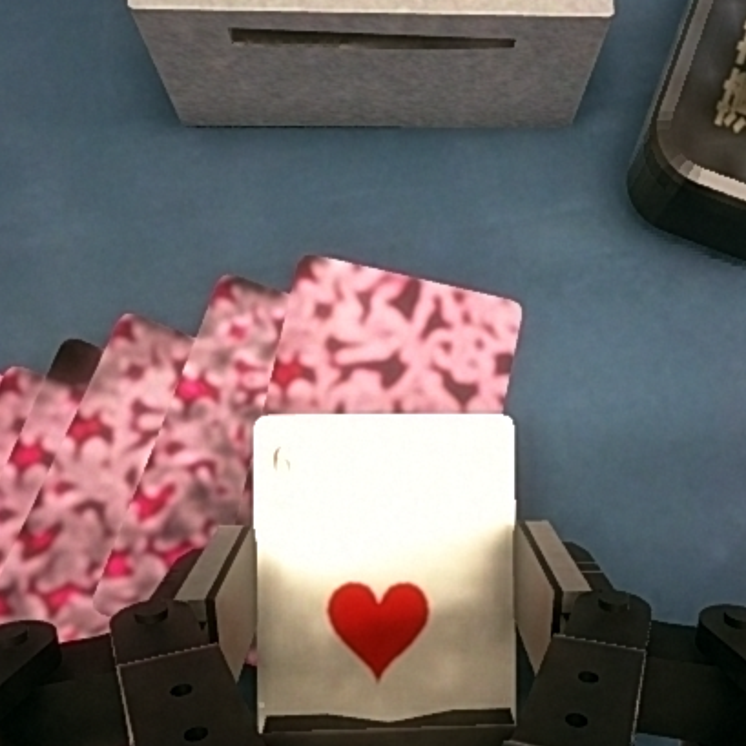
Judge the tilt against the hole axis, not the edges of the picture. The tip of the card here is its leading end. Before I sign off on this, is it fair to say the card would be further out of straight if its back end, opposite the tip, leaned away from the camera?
Yes
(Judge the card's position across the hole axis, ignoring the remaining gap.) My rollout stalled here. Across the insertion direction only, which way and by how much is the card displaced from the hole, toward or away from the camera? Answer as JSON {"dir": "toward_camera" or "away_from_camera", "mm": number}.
{"dir": "away_from_camera", "mm": 10}
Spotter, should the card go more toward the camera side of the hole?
Yes
